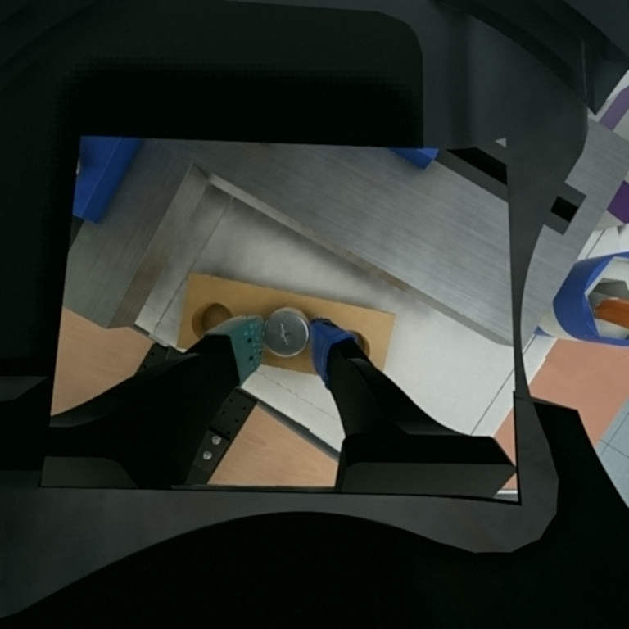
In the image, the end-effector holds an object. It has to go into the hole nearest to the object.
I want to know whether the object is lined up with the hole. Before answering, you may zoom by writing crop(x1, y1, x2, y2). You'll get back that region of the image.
crop(250, 270, 360, 380)
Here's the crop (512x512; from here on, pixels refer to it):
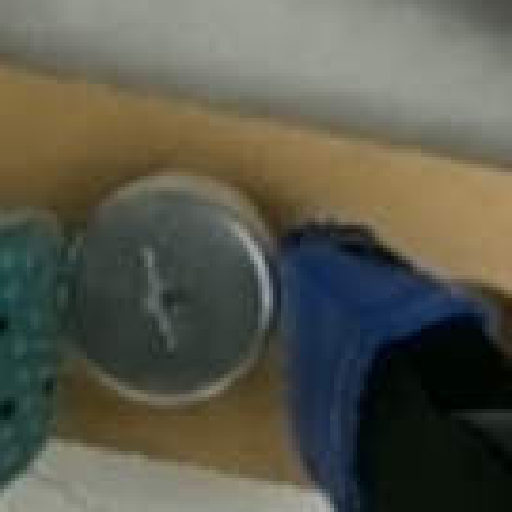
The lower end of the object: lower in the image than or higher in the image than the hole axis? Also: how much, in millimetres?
6 mm higher
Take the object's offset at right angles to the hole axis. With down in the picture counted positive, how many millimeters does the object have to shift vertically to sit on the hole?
6 mm
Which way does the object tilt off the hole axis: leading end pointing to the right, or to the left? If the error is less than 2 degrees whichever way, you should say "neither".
neither
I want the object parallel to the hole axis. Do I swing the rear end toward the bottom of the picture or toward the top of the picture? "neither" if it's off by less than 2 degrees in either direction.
Up
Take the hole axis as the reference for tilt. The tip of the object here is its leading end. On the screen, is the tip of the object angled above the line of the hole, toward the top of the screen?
Yes
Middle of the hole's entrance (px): [146, 312]
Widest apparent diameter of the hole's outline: 196 px
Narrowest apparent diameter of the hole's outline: 194 px
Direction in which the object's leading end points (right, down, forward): [-0.01, -0.15, 0.99]
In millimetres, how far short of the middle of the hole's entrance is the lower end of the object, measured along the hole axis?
Hard to tell from nearly end-on: about 2 to 17 mm. A look from the side would help.
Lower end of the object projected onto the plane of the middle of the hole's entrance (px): [185, 265]
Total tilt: 6 degrees
